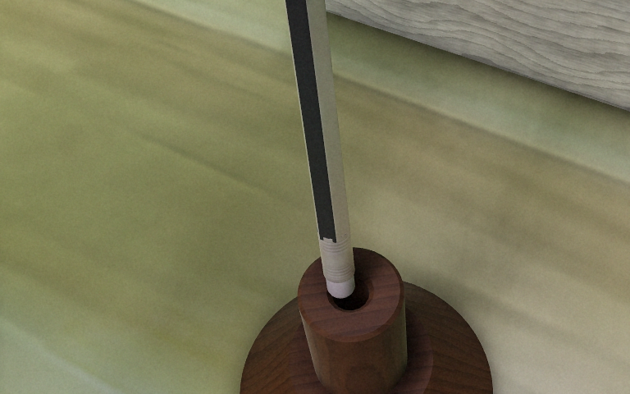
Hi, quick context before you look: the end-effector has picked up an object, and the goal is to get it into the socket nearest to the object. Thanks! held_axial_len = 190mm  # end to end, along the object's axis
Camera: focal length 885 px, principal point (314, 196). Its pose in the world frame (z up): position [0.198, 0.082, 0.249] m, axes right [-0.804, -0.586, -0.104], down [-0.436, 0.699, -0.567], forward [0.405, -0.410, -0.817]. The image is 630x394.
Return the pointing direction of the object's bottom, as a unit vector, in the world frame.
[-0.13, 0.18, -0.97]

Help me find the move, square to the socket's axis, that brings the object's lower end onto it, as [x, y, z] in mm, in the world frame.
[-1.4, -1.5, 0.0]

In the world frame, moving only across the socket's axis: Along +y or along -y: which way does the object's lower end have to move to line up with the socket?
-y

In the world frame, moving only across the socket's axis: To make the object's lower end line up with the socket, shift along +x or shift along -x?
-x

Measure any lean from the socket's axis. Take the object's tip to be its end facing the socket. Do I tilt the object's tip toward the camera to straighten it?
No.

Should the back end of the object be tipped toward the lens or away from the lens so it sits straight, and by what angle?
Toward the lens, 13°

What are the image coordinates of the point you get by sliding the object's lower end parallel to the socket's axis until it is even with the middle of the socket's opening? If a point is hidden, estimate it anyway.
(342, 293)

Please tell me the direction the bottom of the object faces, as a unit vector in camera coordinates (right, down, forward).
[0.11, 0.74, 0.67]

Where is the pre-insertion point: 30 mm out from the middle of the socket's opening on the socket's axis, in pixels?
(340, 223)

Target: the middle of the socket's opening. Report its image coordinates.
(350, 291)

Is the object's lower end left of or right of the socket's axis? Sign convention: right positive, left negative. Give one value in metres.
-0.0020

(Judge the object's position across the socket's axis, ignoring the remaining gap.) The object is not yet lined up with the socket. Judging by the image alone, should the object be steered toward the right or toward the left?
Toward the right

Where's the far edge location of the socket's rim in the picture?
(347, 272)

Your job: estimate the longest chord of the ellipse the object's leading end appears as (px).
28

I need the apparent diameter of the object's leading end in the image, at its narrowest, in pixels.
21

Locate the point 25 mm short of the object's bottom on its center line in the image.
(331, 214)

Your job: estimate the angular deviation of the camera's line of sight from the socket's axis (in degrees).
29

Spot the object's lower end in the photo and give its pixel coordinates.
(341, 289)
